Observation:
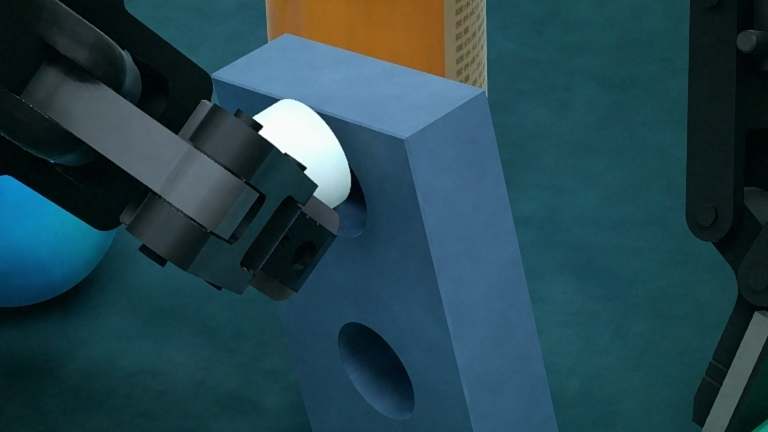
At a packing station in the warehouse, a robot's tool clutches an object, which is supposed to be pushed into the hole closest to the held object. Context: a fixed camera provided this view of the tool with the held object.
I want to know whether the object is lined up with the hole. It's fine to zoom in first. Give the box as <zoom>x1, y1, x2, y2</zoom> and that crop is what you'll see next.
<zoom>140, 10, 480, 350</zoom>
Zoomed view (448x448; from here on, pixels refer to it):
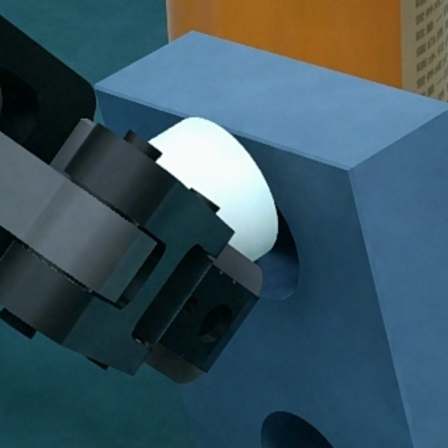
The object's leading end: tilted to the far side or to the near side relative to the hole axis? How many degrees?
1° to the near side
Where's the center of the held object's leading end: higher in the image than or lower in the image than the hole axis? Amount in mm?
8.0 mm higher
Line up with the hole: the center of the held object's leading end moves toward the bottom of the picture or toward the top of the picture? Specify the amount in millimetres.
8.0 mm down
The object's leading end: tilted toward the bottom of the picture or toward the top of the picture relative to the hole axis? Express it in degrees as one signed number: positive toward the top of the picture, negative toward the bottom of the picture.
1
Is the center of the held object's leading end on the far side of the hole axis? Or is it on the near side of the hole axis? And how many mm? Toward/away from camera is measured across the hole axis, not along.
13.1 mm to the near side
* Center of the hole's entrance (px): (246, 231)
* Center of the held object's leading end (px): (225, 186)
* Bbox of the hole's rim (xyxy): [195, 161, 299, 300]
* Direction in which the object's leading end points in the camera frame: [0.72, -0.49, 0.49]
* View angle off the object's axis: 61°
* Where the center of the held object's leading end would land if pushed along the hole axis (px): (255, 168)
